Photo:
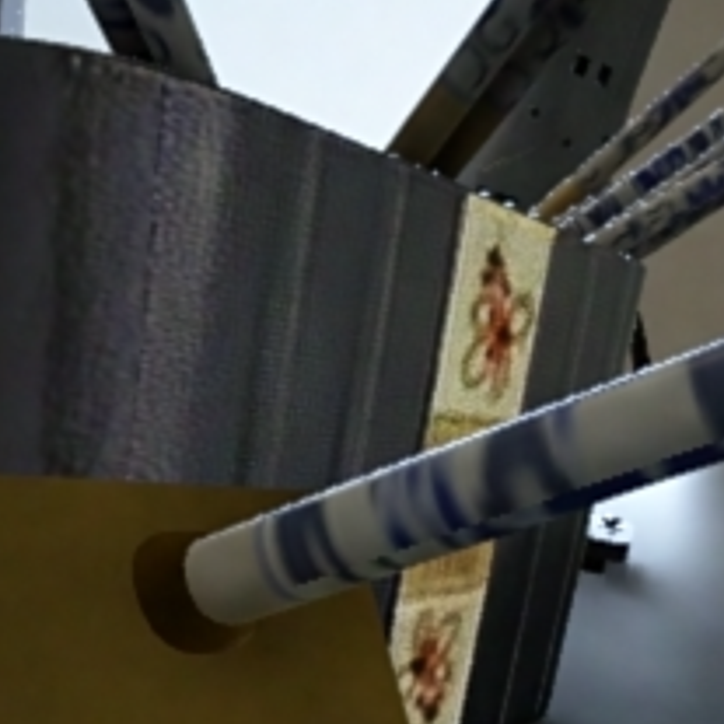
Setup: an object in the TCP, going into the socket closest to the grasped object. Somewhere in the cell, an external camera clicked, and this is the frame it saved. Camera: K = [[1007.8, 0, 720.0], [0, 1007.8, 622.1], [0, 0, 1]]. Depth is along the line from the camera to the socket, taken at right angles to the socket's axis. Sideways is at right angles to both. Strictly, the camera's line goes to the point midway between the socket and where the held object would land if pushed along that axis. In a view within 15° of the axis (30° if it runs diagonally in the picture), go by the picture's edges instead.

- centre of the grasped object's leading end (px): (218, 583)
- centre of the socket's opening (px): (197, 591)
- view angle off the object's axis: 46°
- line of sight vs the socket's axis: 39°
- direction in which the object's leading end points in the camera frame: [-0.91, 0.25, 0.34]
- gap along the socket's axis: 2.6 mm
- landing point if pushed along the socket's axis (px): (196, 594)
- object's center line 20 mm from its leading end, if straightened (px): (414, 490)

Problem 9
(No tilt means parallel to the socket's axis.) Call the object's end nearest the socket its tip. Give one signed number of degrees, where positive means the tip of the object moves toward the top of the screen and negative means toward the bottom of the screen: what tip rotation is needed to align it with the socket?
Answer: -4

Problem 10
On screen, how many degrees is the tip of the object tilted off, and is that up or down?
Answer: 4°, up

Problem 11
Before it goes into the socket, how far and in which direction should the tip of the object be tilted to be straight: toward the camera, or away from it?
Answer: 5° away from the camera

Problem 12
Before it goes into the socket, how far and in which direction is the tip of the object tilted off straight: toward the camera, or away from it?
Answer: 5° toward the camera

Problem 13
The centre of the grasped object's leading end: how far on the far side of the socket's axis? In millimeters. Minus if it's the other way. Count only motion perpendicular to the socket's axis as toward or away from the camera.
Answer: -0.3
